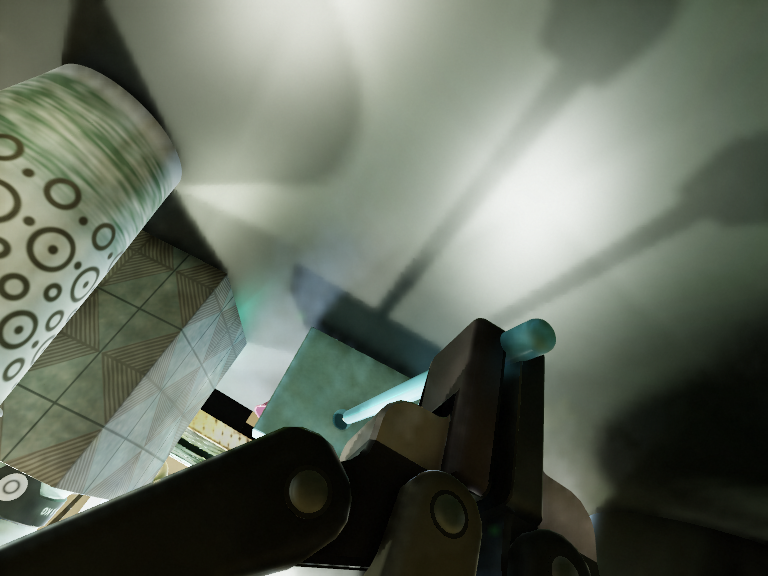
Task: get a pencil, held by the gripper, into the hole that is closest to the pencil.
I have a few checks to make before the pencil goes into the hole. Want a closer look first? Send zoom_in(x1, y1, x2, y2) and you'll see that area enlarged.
zoom_in(280, 380, 380, 480)
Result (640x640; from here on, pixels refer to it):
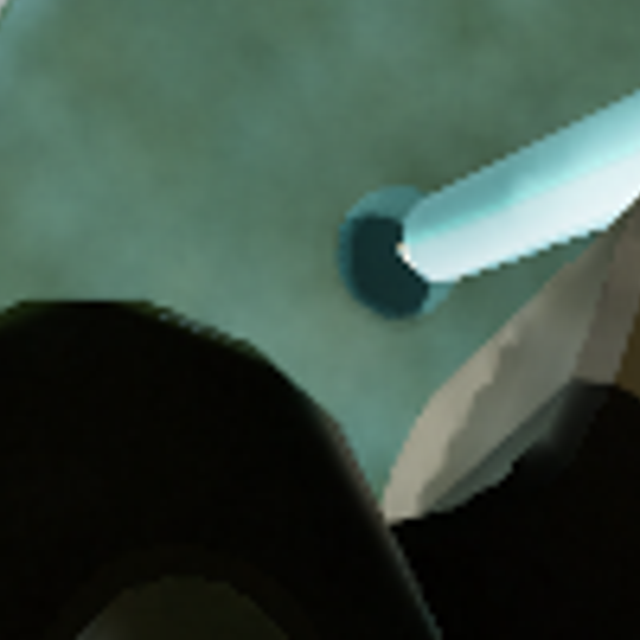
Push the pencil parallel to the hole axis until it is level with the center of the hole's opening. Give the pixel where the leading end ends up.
[404, 254]
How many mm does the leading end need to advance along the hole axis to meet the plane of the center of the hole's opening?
Hard to tell when looking along the axis: roughly 0 to 12 mm. A side view would settle it.
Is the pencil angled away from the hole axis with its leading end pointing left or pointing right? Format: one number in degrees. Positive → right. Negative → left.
-1
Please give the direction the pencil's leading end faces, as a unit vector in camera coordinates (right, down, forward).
[-0.30, 0.37, 0.88]
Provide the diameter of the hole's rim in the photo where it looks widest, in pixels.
132 px
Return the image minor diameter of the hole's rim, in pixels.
125 px
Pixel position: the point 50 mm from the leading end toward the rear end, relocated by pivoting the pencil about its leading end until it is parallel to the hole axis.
[550, 131]
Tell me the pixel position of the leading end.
[407, 252]
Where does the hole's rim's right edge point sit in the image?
[462, 254]
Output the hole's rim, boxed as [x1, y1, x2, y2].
[336, 186, 461, 318]
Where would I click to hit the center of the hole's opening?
[399, 251]
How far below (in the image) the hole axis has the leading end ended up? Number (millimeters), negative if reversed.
0.2
